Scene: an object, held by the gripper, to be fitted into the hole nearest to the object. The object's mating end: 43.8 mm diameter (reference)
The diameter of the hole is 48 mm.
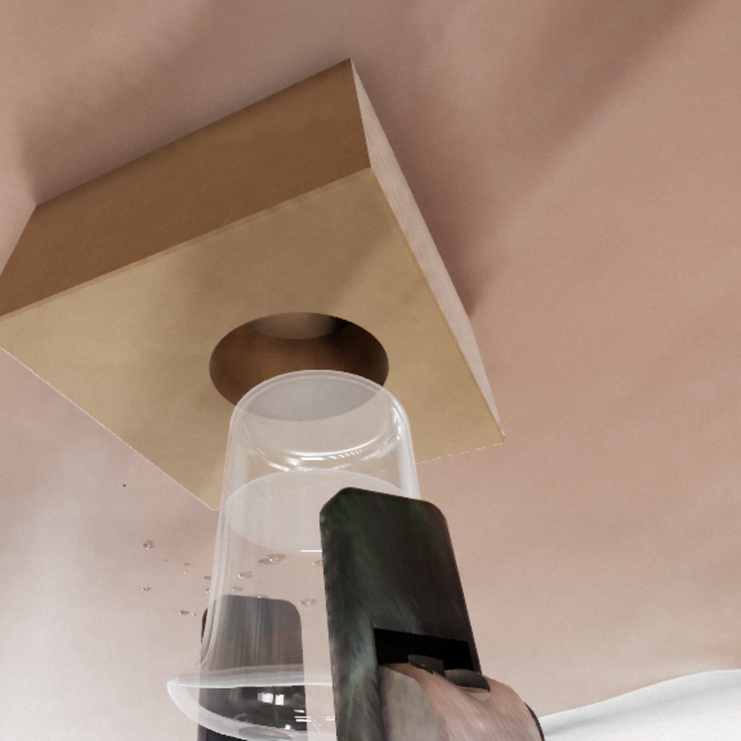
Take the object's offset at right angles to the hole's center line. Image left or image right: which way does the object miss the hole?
Image right

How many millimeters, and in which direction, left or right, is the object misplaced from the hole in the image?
4.9 mm, right

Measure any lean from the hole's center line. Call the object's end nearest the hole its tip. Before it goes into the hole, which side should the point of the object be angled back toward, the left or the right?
It should be angled back toward the left.
